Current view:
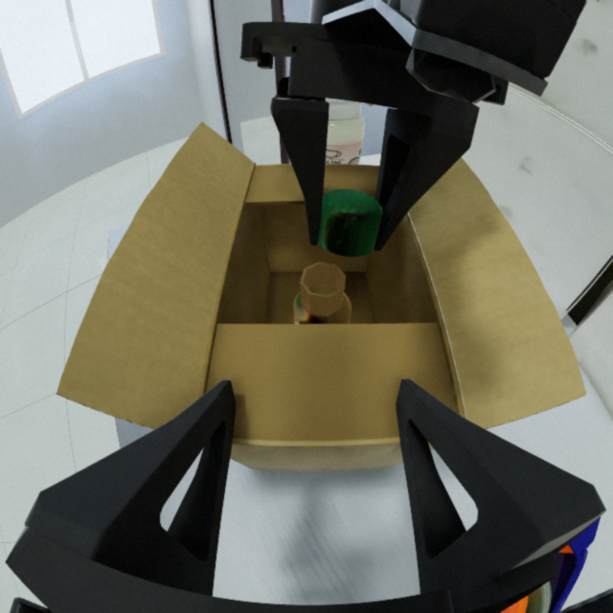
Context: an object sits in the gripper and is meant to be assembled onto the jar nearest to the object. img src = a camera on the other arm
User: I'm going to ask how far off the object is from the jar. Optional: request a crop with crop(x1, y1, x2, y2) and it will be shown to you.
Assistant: crop(230, 140, 410, 320)
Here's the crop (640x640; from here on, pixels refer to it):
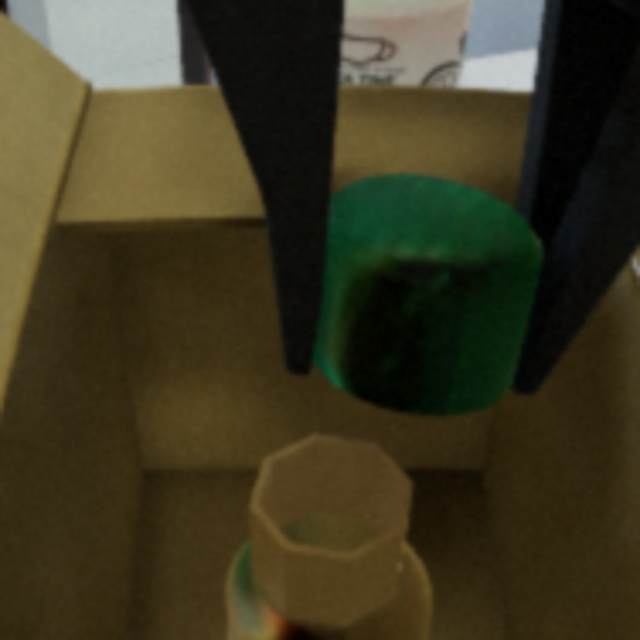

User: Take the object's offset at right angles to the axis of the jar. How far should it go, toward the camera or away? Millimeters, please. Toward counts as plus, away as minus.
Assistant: +11 mm

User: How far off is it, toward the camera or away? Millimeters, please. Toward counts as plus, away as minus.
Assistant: -11 mm

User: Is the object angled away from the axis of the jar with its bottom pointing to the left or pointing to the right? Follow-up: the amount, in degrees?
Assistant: Left, 4.2°

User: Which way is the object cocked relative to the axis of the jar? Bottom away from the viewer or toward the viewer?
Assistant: Toward
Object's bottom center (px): [411, 351]
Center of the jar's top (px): [332, 493]
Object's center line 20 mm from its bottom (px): [433, 237]
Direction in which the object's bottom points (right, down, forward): [-0.08, 0.66, 0.75]
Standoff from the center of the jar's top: 22 mm
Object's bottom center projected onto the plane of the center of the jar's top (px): [399, 450]
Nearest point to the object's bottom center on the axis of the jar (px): [337, 393]
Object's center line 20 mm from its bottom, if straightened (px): [422, 244]
